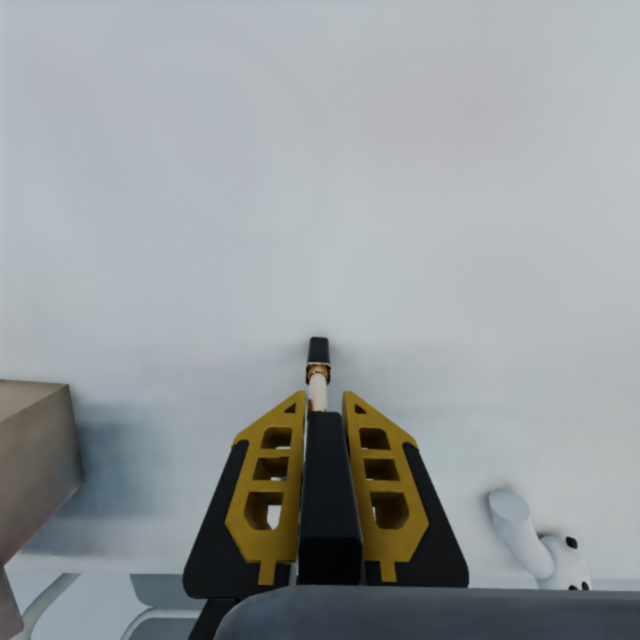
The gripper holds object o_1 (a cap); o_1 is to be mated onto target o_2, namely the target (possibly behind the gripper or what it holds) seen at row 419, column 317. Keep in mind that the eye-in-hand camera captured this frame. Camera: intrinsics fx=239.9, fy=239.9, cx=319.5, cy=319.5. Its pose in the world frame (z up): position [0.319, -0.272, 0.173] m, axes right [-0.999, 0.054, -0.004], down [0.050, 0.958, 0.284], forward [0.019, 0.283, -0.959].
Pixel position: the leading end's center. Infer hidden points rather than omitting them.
[324, 427]

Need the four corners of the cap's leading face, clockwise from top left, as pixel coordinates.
[308, 411], [342, 412], [340, 442], [307, 442]

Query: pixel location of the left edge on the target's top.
[306, 419]

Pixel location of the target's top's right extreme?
[327, 419]

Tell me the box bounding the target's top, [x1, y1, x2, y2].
[306, 410, 327, 428]

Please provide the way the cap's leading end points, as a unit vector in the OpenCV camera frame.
[-0.01, -0.15, 0.99]

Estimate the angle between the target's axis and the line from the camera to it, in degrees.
39

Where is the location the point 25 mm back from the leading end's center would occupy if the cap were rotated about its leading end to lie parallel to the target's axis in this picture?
[325, 479]

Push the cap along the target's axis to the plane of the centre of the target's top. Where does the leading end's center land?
[324, 425]

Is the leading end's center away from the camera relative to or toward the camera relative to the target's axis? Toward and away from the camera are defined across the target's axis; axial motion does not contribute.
Away

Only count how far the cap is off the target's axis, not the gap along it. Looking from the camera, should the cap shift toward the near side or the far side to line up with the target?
Near side

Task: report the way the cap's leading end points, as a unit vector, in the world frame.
[0.02, 0.13, -0.99]

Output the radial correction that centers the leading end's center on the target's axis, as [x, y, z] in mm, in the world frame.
[3.1, -3.3, 0.0]

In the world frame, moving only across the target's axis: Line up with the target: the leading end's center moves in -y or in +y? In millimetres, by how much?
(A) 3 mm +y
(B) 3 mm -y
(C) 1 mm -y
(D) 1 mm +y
B

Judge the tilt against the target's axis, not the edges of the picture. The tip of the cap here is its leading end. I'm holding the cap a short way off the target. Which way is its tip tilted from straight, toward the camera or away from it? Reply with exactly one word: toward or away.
away

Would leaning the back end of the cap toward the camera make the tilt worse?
Yes

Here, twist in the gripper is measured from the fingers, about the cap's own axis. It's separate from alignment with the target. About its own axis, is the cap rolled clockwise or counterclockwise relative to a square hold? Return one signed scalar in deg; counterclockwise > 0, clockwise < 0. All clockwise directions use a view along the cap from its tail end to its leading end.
1

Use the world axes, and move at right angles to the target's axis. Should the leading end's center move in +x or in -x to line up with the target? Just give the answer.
+x

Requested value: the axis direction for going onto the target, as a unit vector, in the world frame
[0.00, 0.00, -1.00]
